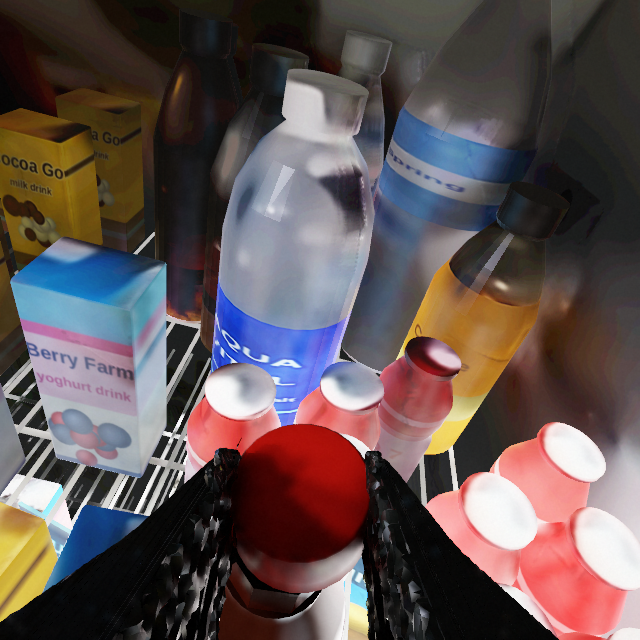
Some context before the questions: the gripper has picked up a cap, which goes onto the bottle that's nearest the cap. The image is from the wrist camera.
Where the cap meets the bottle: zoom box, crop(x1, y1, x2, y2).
crop(160, 390, 390, 620)
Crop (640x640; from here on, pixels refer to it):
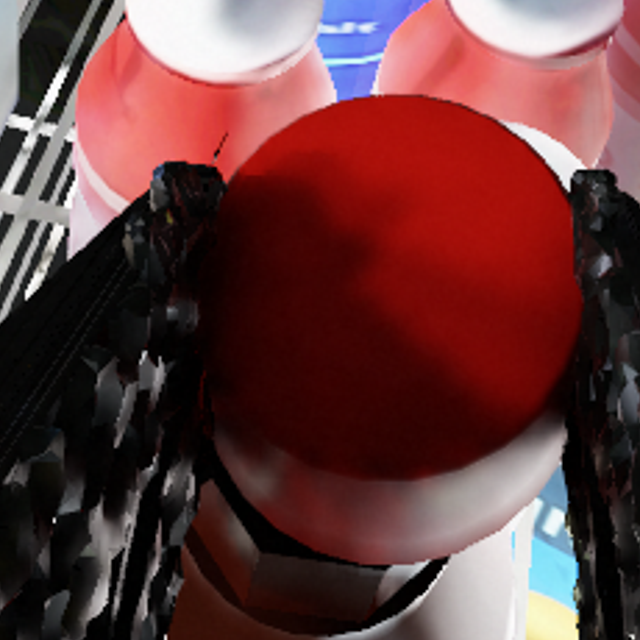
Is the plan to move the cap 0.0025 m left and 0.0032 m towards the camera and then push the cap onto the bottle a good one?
No. Swing the cap's back end 8° right and 9° away from the camera, pivoting on its bottom. Then make that move, and slide it straight on.
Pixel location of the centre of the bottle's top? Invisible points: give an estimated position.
(341, 403)
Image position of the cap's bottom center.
(393, 348)
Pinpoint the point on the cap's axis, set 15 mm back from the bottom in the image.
(394, 266)
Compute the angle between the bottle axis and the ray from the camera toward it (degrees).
26°
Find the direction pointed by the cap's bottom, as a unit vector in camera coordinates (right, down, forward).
[-0.03, 0.71, 0.71]
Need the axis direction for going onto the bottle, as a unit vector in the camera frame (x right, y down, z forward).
[-0.21, 0.76, 0.61]
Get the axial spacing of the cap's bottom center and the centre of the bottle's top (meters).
0.0052 m
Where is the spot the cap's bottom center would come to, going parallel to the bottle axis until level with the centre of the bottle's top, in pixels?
(382, 379)
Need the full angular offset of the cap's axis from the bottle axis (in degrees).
12°
